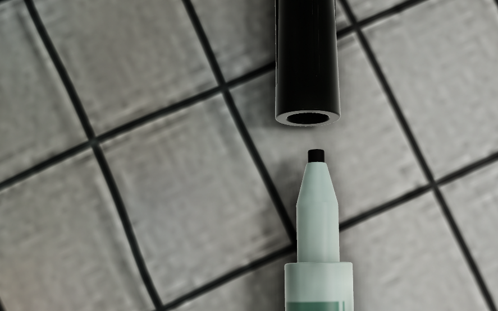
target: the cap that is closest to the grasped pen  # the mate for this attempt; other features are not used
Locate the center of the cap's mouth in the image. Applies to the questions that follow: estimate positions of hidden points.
[307, 118]
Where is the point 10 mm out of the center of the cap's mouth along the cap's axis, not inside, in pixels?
[308, 159]
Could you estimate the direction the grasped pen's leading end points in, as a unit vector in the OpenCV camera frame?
[-0.02, -0.99, 0.11]
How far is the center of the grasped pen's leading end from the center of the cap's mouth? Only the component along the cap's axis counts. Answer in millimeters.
8.0 mm
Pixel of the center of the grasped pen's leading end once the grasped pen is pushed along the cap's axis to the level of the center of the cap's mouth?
[315, 118]
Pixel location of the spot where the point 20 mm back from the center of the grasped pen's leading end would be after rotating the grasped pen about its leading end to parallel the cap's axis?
[317, 233]
